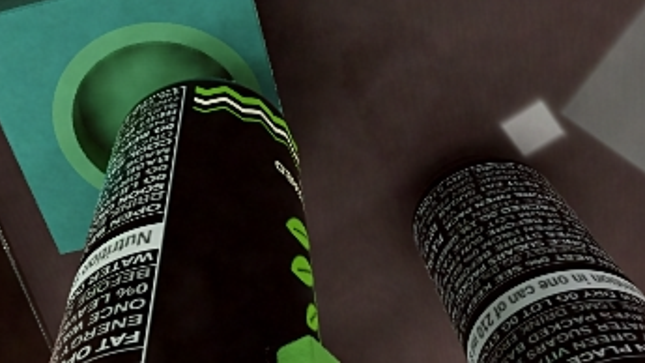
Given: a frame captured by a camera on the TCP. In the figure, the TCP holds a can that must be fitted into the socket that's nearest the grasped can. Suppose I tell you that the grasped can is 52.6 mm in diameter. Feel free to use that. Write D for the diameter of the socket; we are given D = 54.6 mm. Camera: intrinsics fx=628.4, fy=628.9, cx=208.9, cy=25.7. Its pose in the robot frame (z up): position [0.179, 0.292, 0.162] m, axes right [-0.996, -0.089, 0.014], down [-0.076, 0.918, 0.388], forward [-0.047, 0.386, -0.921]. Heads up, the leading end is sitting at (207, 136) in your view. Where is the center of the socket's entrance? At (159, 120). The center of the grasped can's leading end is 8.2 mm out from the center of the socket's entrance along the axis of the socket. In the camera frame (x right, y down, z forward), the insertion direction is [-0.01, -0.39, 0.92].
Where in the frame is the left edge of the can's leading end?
(136, 131)

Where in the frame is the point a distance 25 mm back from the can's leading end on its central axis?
(202, 193)

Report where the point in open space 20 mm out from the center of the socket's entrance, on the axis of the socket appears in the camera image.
(155, 157)

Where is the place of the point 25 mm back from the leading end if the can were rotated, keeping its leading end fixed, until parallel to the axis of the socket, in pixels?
(208, 188)

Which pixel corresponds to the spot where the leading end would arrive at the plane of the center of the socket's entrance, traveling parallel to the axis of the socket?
(207, 122)

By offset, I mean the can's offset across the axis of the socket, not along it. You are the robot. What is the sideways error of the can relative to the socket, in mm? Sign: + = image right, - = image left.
+15.0 mm

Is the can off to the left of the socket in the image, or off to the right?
It's off to the right.

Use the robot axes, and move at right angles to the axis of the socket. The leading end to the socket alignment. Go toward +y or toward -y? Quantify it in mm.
0.7 mm +y

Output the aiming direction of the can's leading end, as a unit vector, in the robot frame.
[-0.06, -0.08, -1.00]

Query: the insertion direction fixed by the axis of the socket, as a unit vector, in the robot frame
[0.00, 0.00, -1.00]

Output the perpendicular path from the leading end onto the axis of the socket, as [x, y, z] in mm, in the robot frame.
[15.0, 0.7, 0.0]

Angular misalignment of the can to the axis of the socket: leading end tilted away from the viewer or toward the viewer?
toward

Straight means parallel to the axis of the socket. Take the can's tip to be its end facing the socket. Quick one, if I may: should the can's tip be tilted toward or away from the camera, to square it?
Away
